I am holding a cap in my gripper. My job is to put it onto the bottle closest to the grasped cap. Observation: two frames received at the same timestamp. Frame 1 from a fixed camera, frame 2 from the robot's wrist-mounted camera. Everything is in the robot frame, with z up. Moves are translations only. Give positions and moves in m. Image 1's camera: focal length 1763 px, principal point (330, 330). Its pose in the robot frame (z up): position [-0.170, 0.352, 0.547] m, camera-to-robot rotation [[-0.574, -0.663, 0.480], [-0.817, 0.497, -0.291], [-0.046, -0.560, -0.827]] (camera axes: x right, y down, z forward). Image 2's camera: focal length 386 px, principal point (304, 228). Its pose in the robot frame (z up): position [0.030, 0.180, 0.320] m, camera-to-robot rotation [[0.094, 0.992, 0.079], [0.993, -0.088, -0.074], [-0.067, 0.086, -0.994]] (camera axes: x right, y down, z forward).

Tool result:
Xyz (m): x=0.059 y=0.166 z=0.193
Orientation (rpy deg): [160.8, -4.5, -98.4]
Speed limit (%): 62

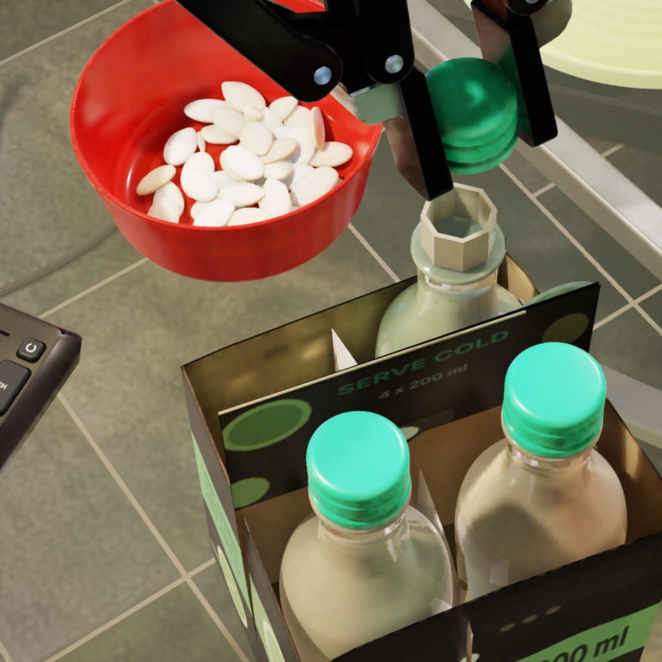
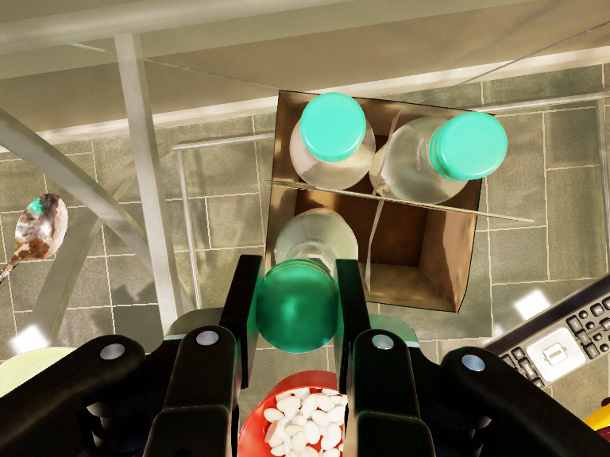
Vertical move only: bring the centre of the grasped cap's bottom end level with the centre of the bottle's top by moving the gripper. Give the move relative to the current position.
x=0.000 y=0.000 z=-0.032

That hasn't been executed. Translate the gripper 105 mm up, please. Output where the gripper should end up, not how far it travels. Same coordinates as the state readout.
x=0.059 y=0.166 z=0.298
